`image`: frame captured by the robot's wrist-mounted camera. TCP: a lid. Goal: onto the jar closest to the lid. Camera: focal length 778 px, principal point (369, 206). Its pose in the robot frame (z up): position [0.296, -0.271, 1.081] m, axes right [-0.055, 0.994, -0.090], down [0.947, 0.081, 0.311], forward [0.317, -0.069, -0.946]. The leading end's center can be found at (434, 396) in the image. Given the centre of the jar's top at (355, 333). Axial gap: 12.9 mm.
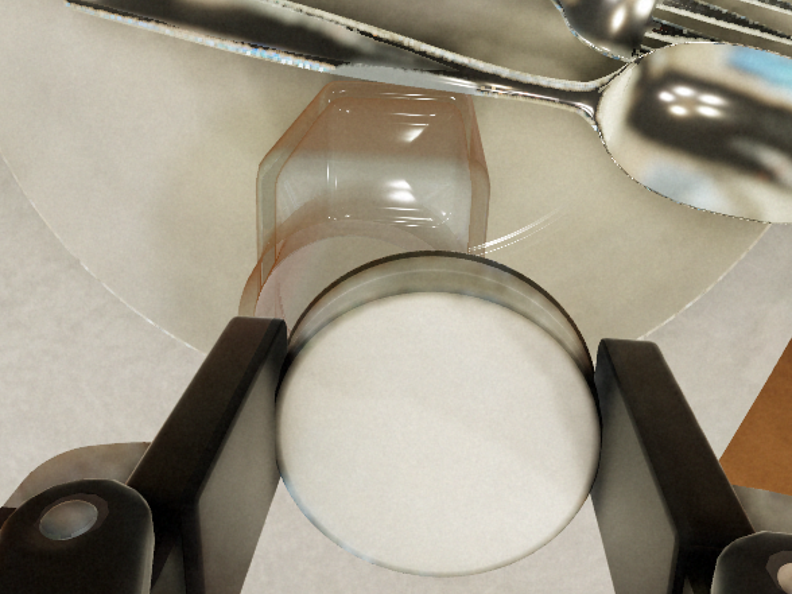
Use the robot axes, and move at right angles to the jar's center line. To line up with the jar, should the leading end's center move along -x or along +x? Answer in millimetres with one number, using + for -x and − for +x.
1.8
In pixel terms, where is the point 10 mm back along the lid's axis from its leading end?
(433, 437)
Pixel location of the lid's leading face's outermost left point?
(279, 374)
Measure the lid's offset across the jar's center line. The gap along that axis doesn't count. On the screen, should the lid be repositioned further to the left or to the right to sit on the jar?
It should be repositioned further to the left.
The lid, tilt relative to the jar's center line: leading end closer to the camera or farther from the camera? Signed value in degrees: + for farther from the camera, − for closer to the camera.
1
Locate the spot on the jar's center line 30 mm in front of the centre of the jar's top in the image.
(328, 451)
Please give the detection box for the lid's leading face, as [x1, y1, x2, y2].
[279, 248, 595, 528]
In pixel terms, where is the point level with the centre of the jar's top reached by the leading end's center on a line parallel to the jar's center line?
(435, 351)
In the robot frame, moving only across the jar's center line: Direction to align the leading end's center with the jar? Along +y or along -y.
-y
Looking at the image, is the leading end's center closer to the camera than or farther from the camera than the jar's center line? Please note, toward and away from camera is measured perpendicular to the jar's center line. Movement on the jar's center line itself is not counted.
farther
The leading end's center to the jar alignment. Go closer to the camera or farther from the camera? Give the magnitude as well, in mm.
1.3 mm closer
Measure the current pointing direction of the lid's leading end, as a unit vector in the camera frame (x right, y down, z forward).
[0.09, -0.29, 0.95]
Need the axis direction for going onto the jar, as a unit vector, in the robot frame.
[0.00, 0.00, -1.00]
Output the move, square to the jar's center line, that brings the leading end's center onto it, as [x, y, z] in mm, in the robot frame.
[-1.8, -12.5, 0.0]
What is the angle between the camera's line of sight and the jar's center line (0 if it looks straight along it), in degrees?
28
